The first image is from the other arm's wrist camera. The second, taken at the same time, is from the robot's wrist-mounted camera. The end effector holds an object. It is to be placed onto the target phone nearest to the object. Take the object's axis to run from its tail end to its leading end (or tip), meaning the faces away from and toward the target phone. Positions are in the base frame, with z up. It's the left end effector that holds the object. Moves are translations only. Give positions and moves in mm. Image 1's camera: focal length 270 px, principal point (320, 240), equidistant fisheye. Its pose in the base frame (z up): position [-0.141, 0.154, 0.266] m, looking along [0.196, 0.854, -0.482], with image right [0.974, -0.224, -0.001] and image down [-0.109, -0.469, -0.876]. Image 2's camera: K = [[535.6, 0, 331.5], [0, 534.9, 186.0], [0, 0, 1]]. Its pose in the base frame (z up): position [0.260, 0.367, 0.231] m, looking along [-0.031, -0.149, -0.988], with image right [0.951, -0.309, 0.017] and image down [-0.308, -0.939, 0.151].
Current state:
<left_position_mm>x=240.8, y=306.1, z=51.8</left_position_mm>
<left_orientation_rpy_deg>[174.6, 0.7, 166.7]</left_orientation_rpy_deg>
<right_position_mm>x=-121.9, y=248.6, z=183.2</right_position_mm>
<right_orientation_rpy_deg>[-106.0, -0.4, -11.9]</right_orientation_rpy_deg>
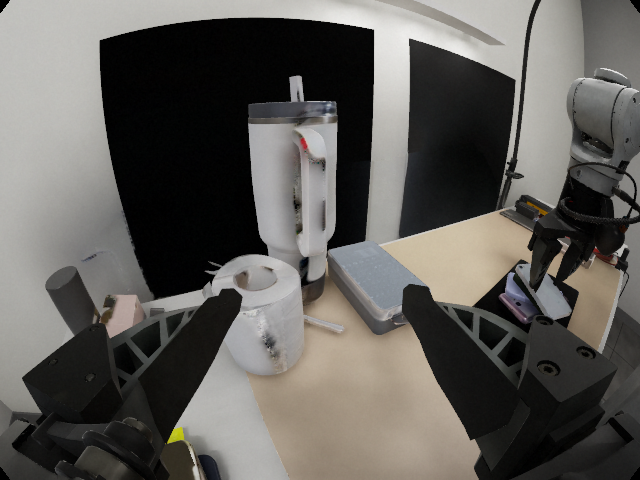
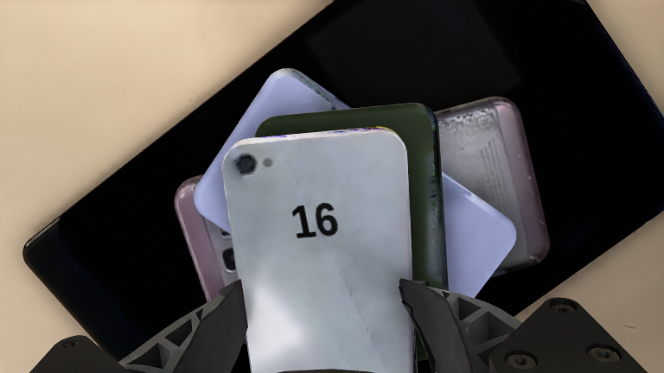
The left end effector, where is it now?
x=240.8, y=306.1, z=51.8
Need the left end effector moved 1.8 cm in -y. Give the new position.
x=240.8, y=288.1, z=51.8
